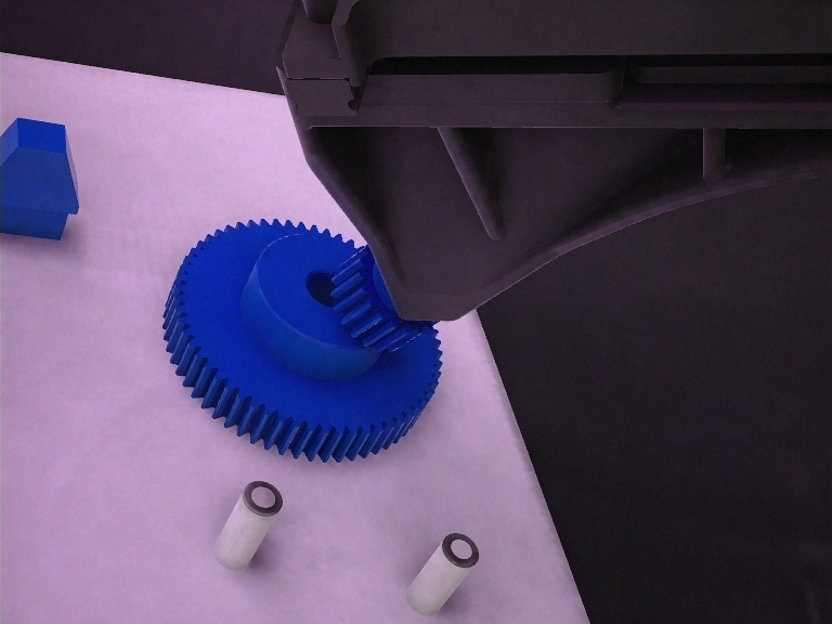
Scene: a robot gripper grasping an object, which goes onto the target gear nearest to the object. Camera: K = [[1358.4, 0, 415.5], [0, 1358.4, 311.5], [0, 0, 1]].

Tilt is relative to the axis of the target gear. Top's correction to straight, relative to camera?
8° away from the camera.
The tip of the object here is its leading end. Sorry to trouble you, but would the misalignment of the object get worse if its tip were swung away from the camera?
Yes
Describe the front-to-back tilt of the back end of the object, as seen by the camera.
Leaning toward the camera
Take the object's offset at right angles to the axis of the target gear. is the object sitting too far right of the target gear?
yes
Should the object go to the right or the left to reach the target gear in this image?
The left
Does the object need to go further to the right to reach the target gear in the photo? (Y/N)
N
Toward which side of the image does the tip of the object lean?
Left
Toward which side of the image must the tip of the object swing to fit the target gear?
Right
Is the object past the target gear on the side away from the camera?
No
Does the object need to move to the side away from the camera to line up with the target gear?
Yes
